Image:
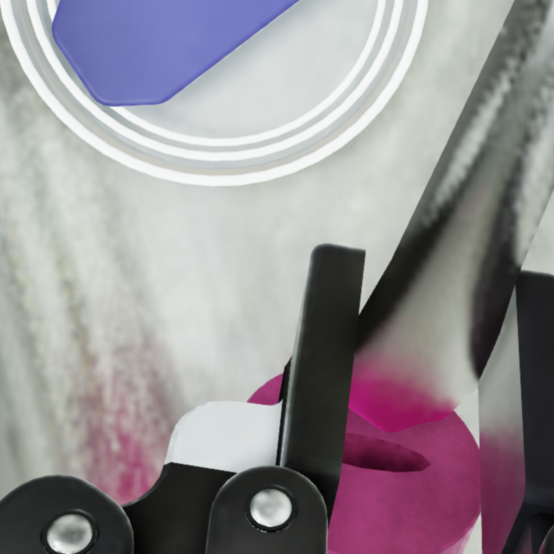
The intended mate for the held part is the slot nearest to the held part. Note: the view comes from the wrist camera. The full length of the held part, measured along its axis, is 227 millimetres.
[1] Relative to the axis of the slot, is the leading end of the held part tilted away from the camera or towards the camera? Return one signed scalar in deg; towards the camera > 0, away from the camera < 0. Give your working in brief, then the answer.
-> If it were straight, the held part would be seen about 46° from end-on
It's seen about 25° from end-on
Its tail end leans 46 - 25 = 21° towards the camera, so its leading end points away from the camera
So: -21

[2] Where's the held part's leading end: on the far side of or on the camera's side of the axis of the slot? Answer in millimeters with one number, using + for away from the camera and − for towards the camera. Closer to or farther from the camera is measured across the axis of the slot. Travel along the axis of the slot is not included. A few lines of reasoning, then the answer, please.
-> Leading end at (389, 415), slot at (362, 451)
Gap along the axis ≈ 16.3 mm
Pushed straight in, it lands at (367, 482)
Its miss has a component of 28.0 px towards the camera
Scale that way ≈ 4.35 px/mm
Offset = 28.0 / 4.35 = 6.4 mm
So: -6.4

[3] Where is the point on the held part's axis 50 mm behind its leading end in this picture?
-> (462, 253)

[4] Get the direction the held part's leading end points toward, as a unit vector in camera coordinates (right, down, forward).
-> [-0.16, 0.56, 0.81]
